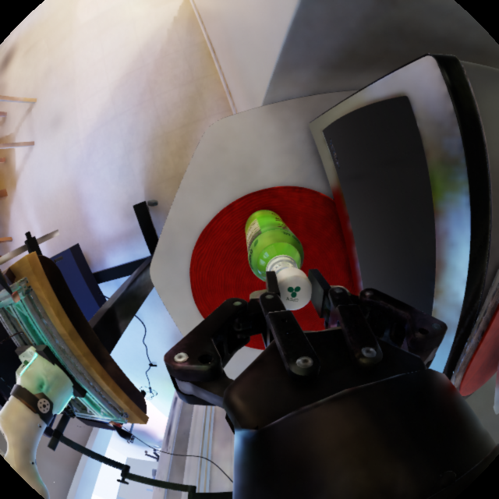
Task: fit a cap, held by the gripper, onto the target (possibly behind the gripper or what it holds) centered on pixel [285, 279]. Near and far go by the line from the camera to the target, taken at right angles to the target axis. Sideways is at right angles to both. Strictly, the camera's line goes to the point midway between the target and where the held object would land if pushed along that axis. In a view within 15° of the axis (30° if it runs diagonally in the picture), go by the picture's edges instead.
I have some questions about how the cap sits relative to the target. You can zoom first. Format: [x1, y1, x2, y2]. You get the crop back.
[240, 210, 340, 310]
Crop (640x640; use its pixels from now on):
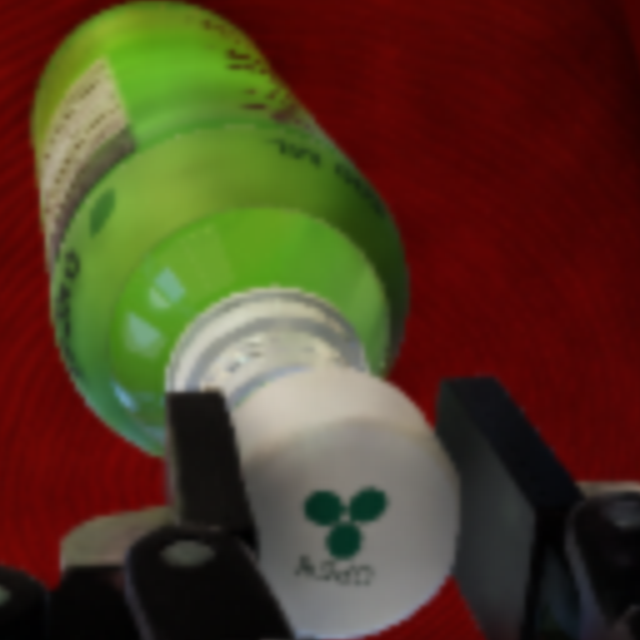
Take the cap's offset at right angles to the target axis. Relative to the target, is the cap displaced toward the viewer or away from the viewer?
Toward the viewer
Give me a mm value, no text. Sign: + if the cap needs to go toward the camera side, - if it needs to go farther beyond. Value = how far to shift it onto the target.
-9
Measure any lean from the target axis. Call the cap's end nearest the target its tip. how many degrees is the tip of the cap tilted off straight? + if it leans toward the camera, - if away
-5.5°
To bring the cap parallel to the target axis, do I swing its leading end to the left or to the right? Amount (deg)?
0.3° left
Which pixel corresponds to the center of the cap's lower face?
(320, 475)
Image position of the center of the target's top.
(291, 441)
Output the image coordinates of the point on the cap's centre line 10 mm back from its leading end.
(334, 508)
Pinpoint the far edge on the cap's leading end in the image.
(359, 569)
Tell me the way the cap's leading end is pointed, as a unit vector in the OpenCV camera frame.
[0.00, -0.25, 0.97]
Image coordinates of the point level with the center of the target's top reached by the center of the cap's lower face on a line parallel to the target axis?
(281, 386)
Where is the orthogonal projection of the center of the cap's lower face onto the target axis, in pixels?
(330, 535)
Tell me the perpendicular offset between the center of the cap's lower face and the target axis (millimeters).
9
